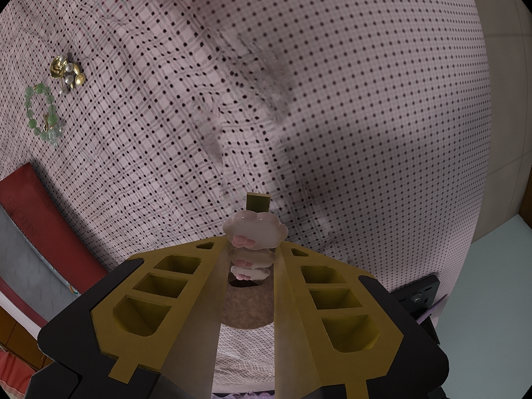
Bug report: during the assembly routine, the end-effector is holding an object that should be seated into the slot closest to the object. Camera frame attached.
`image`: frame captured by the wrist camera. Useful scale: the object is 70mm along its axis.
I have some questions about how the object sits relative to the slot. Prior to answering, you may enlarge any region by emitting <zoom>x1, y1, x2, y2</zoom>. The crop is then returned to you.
<zoom>180, 220, 280, 320</zoom>
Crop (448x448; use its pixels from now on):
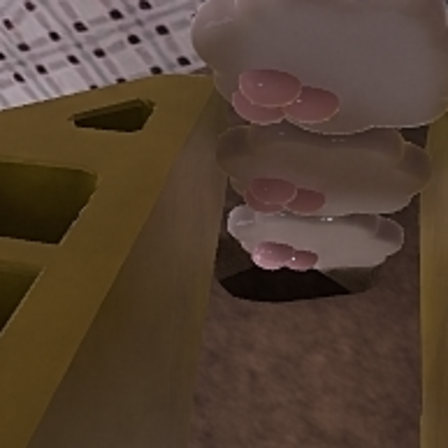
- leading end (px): x=312, y=259
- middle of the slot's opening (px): x=292, y=262
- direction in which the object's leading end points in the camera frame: [-0.10, 0.57, 0.82]
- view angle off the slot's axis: 10°
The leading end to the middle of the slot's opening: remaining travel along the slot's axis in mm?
Hard to tell from nearly end-on: probably 0 to 11 mm. A side view would settle it.
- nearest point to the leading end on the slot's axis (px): x=293, y=258
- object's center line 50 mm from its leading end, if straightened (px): x=344, y=141
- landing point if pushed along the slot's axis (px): x=311, y=263
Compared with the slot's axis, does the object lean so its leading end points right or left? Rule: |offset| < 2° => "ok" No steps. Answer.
ok
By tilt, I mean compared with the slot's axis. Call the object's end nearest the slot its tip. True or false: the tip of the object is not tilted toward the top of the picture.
True
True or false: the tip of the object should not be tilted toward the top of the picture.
False
